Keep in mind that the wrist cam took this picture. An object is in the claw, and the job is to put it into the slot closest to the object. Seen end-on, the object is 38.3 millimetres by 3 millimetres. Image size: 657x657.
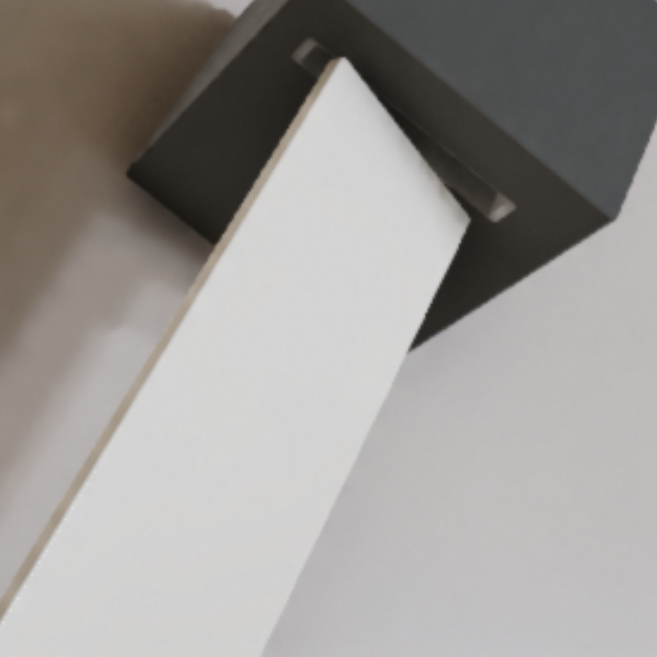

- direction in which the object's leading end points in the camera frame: [0.42, -0.68, 0.61]
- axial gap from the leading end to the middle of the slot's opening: 0.0009 m
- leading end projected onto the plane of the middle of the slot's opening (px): (405, 136)

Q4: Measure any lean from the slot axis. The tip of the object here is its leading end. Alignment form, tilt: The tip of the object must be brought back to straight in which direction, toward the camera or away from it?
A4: The tip must be brought back 1.7° away from the camera.

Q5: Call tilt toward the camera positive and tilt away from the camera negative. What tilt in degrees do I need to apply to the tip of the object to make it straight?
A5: -1.7°
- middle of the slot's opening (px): (403, 131)

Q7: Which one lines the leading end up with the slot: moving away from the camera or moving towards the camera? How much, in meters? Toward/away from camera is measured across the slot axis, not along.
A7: towards, 0.0007 m

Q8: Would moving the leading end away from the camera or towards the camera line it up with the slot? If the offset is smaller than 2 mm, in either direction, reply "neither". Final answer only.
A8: neither
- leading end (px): (403, 139)

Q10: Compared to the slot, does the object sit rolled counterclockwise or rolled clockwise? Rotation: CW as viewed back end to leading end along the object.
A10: clockwise

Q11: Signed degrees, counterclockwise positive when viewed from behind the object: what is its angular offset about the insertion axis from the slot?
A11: -19.4

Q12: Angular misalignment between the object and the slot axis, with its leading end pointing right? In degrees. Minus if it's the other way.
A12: -0.7
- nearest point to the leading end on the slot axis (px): (401, 135)
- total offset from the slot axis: 0.0009 m
